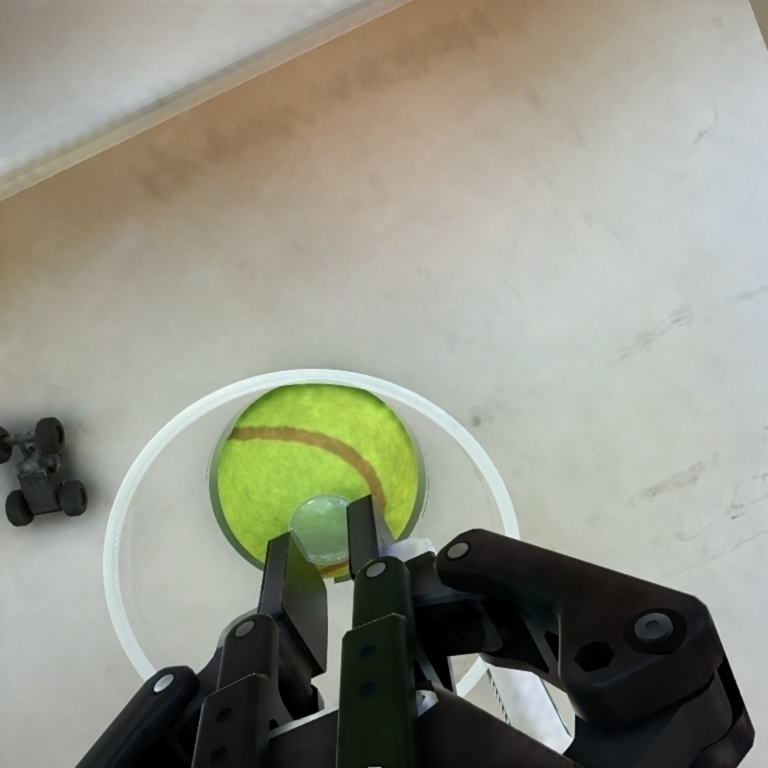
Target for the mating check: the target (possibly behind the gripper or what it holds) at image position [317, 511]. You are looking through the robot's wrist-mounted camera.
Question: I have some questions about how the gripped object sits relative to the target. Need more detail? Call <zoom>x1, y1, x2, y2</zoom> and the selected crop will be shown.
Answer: <zoom>260, 430, 400, 570</zoom>
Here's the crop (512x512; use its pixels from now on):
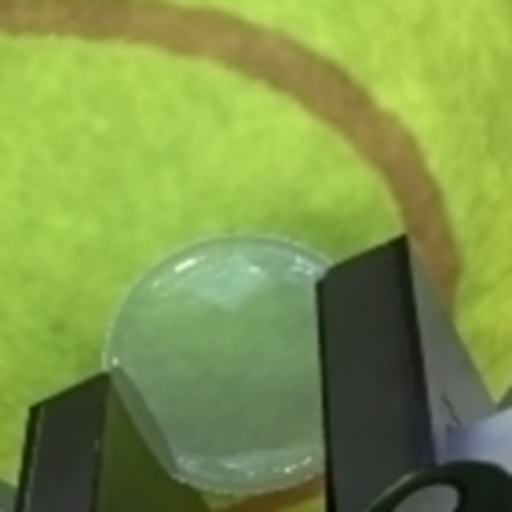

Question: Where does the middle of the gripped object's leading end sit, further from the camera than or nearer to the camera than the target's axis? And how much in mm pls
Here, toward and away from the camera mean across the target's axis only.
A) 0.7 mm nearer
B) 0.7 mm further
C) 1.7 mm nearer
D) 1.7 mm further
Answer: D

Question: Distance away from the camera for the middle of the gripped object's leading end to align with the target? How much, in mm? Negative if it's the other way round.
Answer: -1.7

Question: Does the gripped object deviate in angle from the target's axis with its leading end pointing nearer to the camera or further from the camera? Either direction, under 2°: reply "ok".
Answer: Nearer

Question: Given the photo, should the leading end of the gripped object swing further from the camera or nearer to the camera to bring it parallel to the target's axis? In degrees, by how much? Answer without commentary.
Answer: 6° further

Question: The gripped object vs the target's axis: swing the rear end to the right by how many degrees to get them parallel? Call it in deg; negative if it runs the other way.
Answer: 0

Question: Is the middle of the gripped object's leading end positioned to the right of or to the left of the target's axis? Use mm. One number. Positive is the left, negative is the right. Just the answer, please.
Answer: -2.6

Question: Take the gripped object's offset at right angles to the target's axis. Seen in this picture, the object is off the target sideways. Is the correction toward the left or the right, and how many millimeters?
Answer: Toward the left, 2.6 mm

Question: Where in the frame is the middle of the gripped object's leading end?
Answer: (244, 346)

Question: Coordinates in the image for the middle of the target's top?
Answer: (211, 298)

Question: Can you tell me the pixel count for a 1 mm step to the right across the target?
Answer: 12.9

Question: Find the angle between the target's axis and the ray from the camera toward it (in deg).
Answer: 20

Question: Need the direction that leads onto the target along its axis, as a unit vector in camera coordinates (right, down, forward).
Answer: [-0.08, -0.18, 0.98]

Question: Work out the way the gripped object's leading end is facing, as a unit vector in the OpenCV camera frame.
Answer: [-0.07, -0.28, 0.96]

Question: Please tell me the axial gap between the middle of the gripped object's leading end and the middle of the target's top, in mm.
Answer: 5.7

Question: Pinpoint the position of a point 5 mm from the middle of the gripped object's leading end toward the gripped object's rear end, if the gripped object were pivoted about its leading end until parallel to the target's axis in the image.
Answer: (244, 371)

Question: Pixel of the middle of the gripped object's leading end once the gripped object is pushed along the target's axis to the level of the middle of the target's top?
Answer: (244, 319)

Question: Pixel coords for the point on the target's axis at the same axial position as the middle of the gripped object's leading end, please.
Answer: (210, 325)
